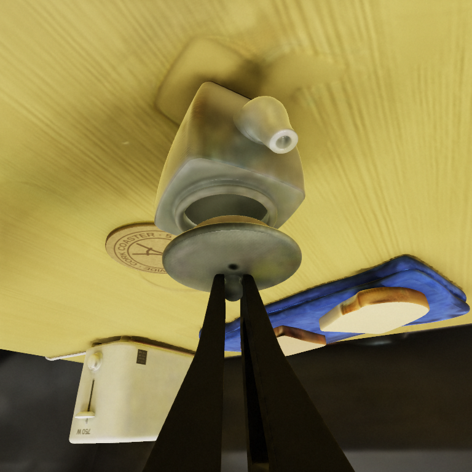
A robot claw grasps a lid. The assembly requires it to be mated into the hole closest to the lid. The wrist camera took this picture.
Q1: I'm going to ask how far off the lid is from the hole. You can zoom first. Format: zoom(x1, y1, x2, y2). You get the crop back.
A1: zoom(140, 120, 340, 320)
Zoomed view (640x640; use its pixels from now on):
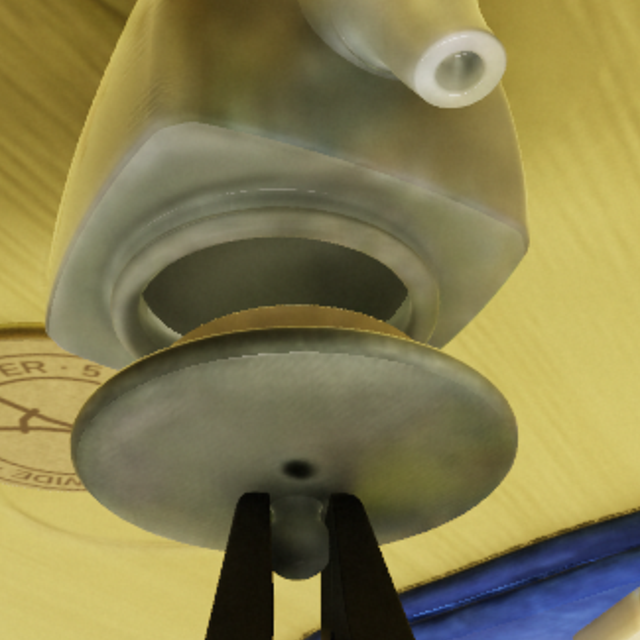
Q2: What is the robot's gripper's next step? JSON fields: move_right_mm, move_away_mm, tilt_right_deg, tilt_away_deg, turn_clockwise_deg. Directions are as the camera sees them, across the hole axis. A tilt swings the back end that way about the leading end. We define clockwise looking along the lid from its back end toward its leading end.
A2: {"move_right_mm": -2.2, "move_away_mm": 9.0, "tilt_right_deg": 0, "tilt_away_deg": 1, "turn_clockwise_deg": 0}
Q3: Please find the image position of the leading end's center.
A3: (293, 385)
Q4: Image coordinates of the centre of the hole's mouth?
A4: (276, 327)
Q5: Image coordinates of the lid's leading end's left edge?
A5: (153, 387)
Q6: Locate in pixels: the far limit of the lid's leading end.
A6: (293, 451)
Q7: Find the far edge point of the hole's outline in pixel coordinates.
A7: (278, 397)
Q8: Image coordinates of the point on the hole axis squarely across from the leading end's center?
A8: (277, 418)
